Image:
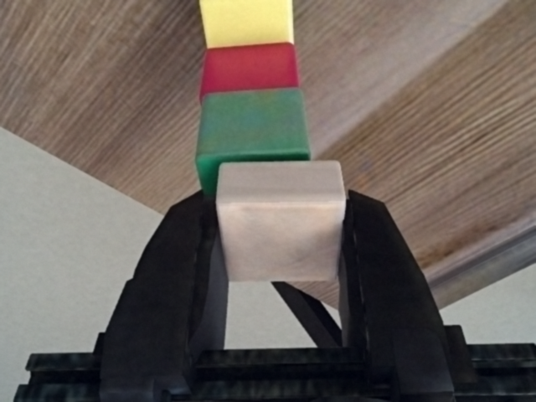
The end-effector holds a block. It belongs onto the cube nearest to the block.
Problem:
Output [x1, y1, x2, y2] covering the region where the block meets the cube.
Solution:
[120, 40, 410, 330]
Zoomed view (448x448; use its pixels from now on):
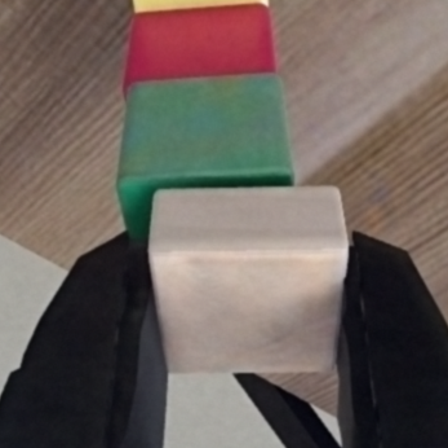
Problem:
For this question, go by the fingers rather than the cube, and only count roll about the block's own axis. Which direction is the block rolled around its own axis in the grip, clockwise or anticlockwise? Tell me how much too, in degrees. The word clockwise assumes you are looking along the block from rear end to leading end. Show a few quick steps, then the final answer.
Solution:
Across its leading end, its midline runs from (162, 252) to (332, 249)
Square in the fingers, that would run from (162, 253) to (332, 247)
So it's rolled about 1° clockwise
=> 1° clockwise
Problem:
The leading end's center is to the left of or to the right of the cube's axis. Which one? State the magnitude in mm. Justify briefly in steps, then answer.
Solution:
Leading end at (247, 250), cube at (210, 241)
Gap along the axis ≈ 2.9 mm
Pushed straight on, it lands at (247, 238)
Its miss has a component of 36.1 px to the right
Scale that way ≈ 5.73 px/mm
Offset = 36.1 / 5.73 = 6.3 mm
=> 6.3 mm right
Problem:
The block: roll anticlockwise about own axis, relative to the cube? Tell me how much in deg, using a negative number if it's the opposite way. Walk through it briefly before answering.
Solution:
Across its leading end, its midline runs from (162, 252) to (332, 249)
Matched to the cube, that would run from (163, 254) to (332, 246)
So it's rolled about 2° clockwise
=> -2
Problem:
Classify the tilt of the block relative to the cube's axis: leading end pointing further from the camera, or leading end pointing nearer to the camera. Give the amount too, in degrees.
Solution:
0°
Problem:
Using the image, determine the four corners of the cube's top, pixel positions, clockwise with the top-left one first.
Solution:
(111, 180), (295, 170), (296, 293), (140, 301)
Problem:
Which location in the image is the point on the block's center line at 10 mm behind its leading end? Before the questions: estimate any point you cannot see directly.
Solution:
(248, 294)
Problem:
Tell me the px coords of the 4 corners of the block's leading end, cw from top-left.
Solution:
(153, 184), (339, 180), (327, 307), (170, 310)
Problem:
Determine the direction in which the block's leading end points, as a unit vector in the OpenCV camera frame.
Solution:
[0.01, -0.71, 0.71]
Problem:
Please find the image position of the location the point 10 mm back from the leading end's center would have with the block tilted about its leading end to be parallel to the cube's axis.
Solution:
(248, 294)
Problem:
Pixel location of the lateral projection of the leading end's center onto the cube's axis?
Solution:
(210, 253)
